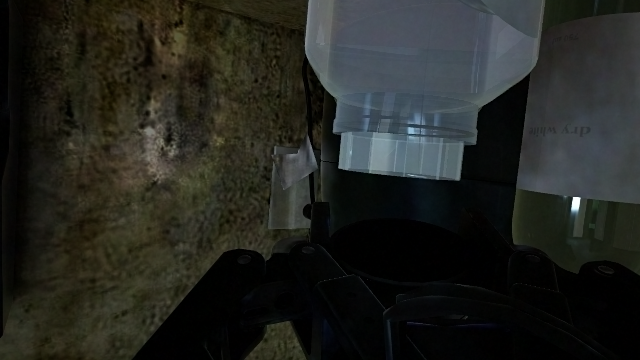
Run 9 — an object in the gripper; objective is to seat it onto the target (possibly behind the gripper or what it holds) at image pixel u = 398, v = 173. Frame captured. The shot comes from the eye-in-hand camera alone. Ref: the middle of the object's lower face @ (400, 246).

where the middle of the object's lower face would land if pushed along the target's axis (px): (408, 176)
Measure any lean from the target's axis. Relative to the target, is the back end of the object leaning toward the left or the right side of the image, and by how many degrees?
Toward the right side, 2 degrees
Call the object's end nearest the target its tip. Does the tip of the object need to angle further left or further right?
Further right
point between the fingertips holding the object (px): (392, 220)
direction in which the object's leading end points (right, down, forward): [0.01, -0.95, -0.30]
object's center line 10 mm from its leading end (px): (398, 269)
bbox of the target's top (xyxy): [339, 168, 460, 180]
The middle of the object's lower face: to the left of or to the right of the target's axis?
right
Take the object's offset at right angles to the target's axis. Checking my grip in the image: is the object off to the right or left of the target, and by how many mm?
Right, 3.8 mm
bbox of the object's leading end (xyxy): [327, 217, 478, 286]
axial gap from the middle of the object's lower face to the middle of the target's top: 0.0266 m
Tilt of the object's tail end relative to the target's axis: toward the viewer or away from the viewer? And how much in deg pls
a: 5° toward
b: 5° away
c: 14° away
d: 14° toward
c
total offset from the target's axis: 0.0141 m
